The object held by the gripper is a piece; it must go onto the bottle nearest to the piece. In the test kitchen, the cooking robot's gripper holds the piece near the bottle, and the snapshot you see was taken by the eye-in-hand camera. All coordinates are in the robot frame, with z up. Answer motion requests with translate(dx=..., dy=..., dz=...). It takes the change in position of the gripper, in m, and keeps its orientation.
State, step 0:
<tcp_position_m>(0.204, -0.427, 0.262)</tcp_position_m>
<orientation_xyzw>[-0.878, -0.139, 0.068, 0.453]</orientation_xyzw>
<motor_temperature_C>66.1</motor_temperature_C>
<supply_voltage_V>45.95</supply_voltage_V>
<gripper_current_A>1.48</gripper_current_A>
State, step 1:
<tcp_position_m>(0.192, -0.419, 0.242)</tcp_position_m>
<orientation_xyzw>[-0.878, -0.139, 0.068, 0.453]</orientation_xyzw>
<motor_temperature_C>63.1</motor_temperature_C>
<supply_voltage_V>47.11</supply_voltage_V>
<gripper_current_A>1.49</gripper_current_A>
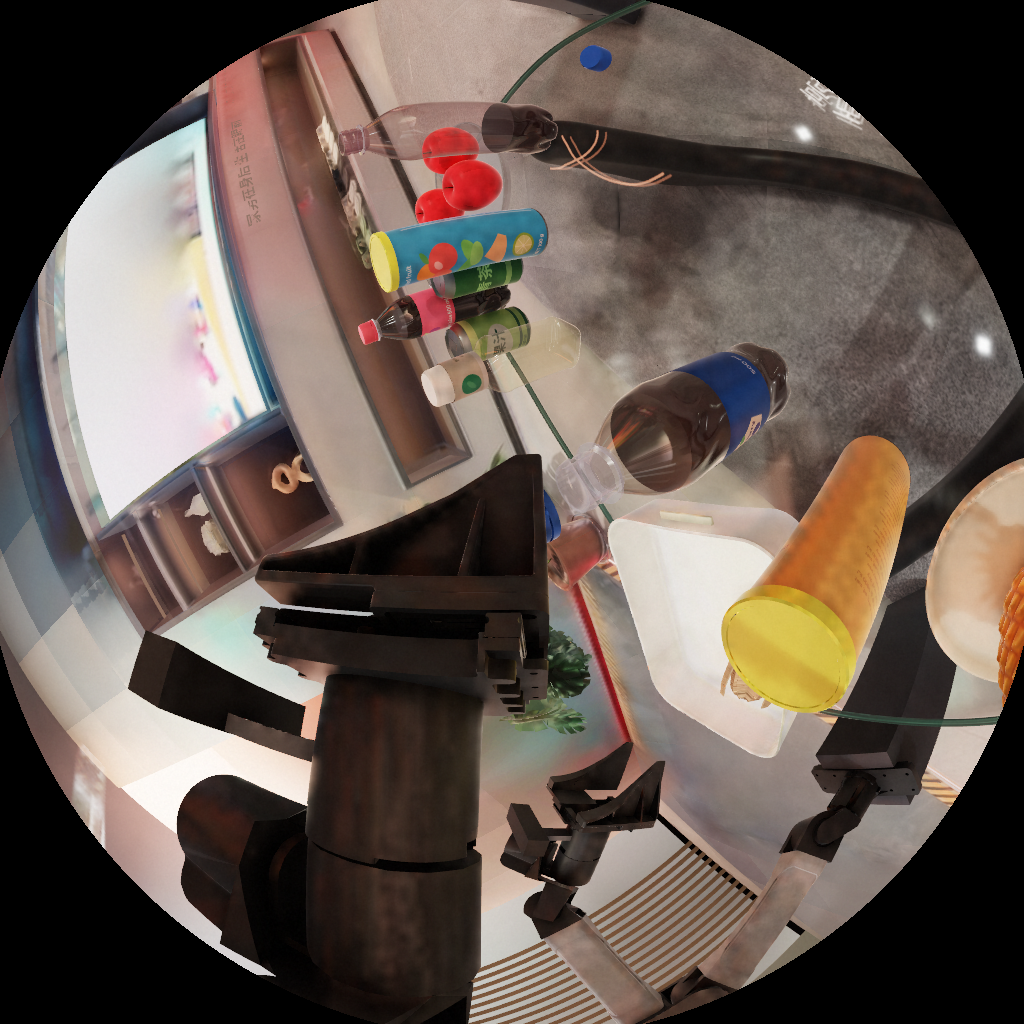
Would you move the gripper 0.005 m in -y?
translate(dx=0.000, dy=-0.005, dz=0.000)

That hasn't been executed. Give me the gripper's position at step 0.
(0.204, -0.427, 0.262)

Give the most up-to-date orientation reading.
[-0.878, -0.139, 0.068, 0.453]

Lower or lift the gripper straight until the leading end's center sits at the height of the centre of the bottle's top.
translate(dx=0.000, dy=0.000, dz=-0.019)
